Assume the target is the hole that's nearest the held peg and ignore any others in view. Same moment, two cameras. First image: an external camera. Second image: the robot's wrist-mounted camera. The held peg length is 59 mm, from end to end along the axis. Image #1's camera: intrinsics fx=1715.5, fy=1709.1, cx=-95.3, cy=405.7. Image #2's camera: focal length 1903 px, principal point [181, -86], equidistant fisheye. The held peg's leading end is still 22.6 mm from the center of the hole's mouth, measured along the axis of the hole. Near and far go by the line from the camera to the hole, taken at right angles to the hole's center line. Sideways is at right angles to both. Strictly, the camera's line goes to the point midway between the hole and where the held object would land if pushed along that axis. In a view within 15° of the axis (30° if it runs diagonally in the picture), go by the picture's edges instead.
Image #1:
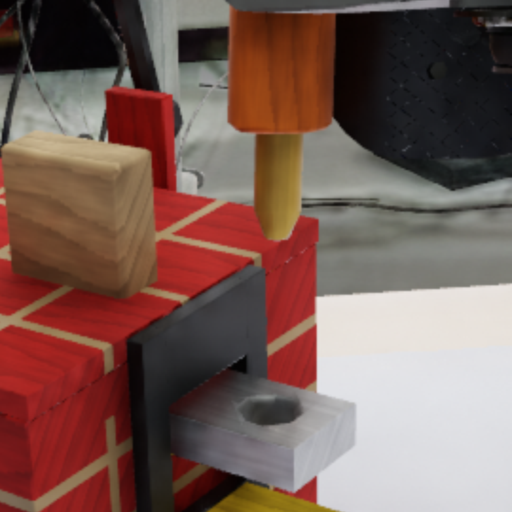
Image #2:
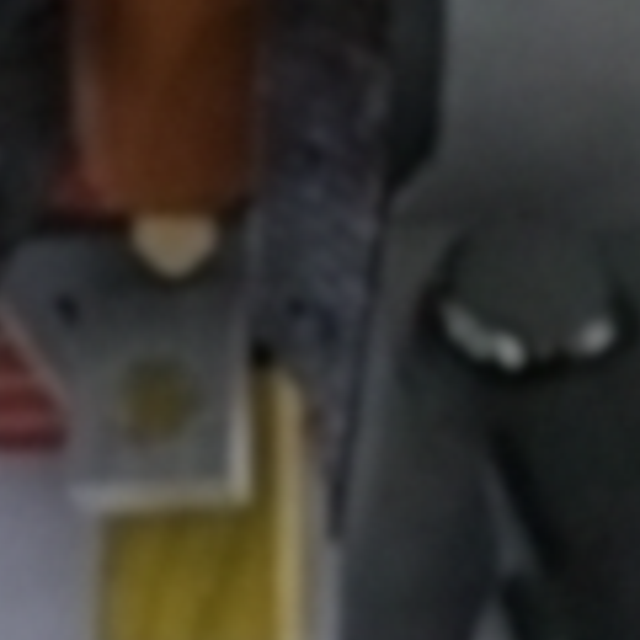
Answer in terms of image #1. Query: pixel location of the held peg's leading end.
[276, 238]
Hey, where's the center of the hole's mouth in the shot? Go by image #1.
[269, 409]
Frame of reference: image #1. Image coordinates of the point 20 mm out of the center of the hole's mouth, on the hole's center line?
[266, 278]
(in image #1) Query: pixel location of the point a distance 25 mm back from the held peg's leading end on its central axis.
[281, 54]
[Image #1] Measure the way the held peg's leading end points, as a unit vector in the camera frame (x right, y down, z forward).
[0.03, 0.97, 0.26]
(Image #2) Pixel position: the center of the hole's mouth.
[150, 395]
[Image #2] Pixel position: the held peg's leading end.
[174, 256]
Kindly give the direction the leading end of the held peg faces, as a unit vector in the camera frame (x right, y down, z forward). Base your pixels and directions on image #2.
[0.00, 0.66, 0.75]
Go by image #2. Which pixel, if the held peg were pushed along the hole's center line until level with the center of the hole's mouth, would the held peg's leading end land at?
[226, 361]
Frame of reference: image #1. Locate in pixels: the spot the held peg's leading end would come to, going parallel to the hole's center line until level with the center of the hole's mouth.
[279, 384]
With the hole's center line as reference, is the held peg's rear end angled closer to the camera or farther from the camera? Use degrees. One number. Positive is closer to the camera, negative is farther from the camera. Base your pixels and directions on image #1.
-13
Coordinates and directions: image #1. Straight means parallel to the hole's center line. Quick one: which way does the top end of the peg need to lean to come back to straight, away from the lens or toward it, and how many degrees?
Toward the lens, 13°
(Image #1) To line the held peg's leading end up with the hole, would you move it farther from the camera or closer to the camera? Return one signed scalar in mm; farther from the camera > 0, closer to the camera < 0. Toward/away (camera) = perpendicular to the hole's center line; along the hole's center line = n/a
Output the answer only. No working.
-7.8
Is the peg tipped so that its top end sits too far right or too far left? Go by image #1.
right
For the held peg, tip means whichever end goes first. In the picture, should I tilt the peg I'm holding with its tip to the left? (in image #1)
No
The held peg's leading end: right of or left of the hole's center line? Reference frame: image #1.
Right
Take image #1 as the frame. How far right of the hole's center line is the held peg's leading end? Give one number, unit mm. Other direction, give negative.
1.4
